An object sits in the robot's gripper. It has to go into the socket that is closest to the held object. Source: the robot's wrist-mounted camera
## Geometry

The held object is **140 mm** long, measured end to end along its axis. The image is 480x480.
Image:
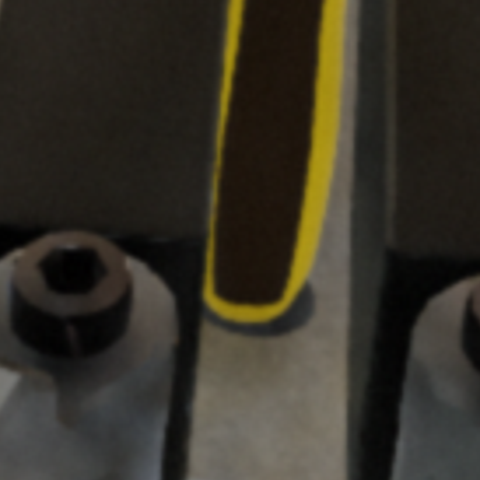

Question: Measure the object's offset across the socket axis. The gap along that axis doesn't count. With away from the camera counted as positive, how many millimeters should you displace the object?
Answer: 3.5 mm

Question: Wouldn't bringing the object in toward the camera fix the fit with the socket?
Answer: No

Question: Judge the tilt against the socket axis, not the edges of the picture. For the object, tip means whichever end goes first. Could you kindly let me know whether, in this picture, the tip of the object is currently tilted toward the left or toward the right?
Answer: The tip is tilted toward the right.

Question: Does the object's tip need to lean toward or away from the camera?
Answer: It needs to lean toward the camera.

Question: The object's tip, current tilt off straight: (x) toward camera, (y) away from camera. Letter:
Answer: y
